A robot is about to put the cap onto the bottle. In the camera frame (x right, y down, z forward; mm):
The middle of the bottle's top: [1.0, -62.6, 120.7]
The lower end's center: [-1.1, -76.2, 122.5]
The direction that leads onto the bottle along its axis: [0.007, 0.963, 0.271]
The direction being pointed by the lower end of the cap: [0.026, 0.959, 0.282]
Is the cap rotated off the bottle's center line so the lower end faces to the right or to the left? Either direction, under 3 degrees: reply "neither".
neither
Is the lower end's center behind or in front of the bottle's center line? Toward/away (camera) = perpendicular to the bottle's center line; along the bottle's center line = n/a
behind
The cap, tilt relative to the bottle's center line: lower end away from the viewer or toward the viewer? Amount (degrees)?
away, 1 degree
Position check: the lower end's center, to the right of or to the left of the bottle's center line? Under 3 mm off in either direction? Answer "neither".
neither
